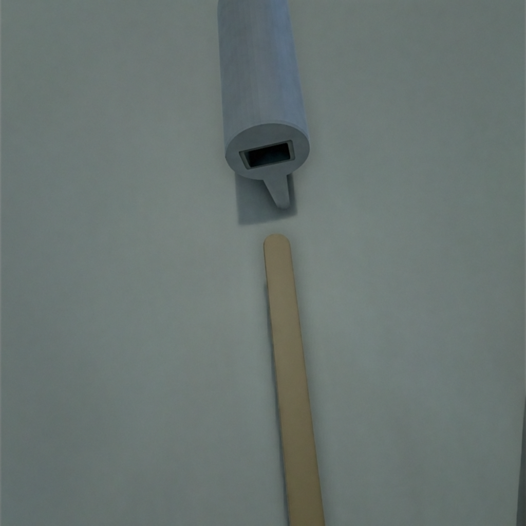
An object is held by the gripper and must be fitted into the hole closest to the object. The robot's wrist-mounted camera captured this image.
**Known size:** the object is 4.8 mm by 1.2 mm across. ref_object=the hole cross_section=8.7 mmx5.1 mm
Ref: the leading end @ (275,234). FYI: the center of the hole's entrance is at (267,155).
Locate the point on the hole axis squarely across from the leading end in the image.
(276,234)
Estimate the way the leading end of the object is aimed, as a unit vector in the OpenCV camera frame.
[-0.09, -0.96, 0.27]
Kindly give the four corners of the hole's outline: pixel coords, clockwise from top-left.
(243,152), (287,142), (290,159), (250,167)
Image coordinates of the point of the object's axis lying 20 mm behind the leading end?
(287,348)
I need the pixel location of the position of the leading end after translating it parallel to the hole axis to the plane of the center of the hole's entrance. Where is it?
(267,155)
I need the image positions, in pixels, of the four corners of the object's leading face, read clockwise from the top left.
(263,234), (288,232), (287,235), (262,236)
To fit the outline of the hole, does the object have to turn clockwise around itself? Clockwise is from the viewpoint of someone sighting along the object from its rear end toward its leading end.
no
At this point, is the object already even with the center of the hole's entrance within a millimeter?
no
